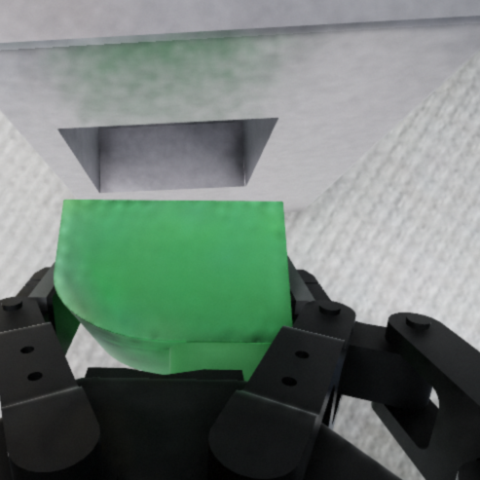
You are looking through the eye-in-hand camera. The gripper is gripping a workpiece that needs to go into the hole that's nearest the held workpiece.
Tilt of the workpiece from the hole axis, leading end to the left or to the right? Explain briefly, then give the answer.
Leading end at (174, 245)
30 mm back along its center line: (172, 329)
If it were straight, that would be at (177, 332)
The difference has a component of 5.4 px to the left
At about 2.99 px/mm, that's 5.4 / 2.99 = 1.8 mm
Its rear end leans asin(1.8 / 30) = 3° that way, so its leading end points to the right
Answer: right

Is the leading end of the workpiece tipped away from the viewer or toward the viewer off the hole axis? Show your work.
If it were straight, the workpiece would be seen about 80° from end-on
It's seen about 66° from end-on
Its rear end leans 80 - 66 = 14° toward the viewer, so its leading end points away from the viewer
Answer: away

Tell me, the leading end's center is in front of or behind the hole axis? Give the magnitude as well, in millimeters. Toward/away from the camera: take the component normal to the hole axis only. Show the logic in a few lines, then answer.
Leading end at (174, 245), hole at (170, 163)
Gap along the axis ≈ 29.7 mm
Pushed straight in, it lands at (171, 164)
Its miss has a component of 1.0 px away from the viewer
Scale that way ≈ 0.99 px/mm
Offset = 1.0 / 0.99 = 1.0 mm
Answer: behind, 1.0 mm

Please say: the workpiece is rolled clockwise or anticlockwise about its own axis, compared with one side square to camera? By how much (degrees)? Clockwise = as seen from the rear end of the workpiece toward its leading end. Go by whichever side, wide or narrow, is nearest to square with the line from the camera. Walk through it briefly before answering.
Across its leading end, its midline runs from (86, 244) to (264, 246)
Square to the camera, that would run from (85, 243) to (263, 247)
So it's rolled about 2° anticlockwise
Answer: anticlockwise, 2°

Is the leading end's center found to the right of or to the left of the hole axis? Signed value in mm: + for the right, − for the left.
+0.3

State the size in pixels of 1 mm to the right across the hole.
2.8
